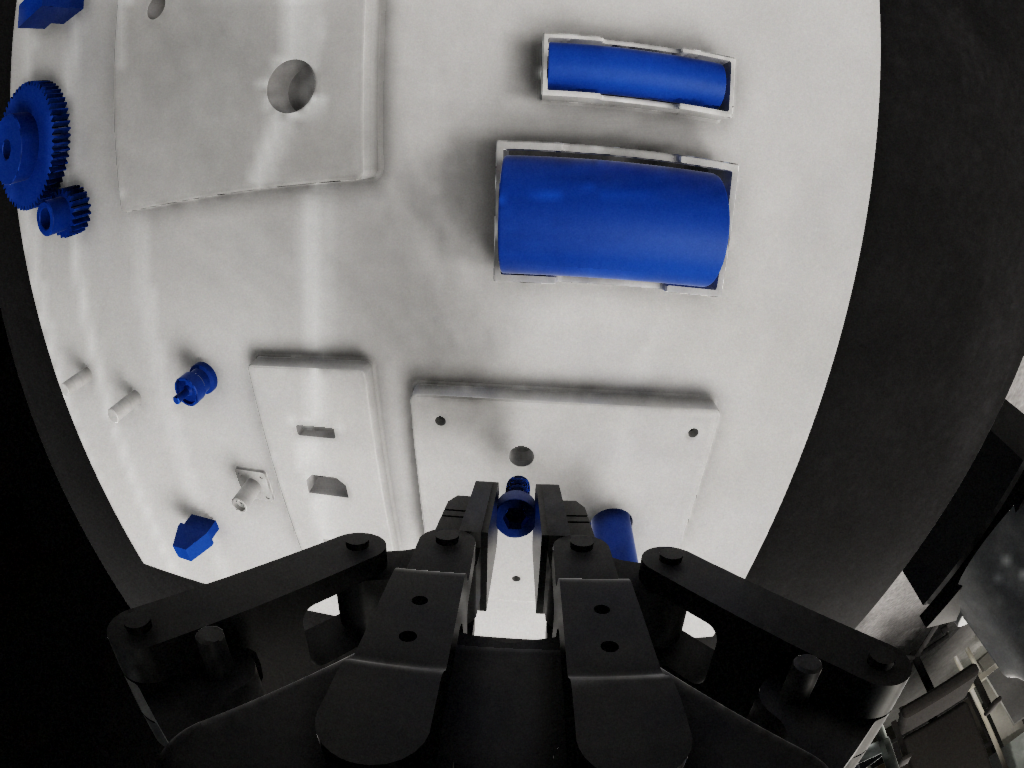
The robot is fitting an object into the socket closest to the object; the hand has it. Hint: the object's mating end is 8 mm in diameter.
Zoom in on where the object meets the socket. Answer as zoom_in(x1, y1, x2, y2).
zoom_in(440, 400, 610, 570)
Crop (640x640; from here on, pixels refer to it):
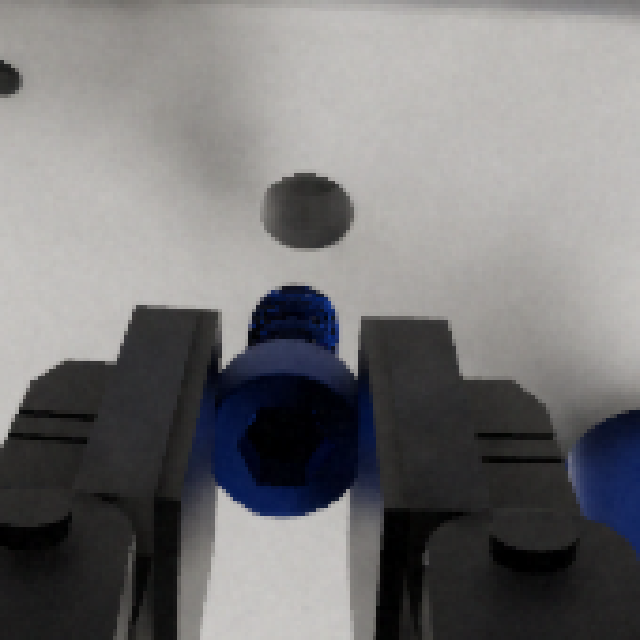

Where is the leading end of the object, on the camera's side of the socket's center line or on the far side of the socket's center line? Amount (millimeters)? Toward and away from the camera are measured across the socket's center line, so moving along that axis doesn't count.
4.3 mm to the far side

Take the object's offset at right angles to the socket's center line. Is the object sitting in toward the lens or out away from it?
out

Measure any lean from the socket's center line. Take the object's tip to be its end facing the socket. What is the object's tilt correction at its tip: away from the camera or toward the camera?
The tip needs 19.8° toward the camera.

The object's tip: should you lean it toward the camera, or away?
toward
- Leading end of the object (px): [294, 324]
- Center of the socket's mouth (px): [306, 213]
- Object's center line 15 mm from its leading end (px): [289, 384]
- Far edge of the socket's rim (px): [303, 250]
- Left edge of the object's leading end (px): [250, 321]
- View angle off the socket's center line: 36.2 degrees
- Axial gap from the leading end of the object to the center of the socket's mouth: 11.7 mm
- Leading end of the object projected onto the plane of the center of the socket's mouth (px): [300, 248]
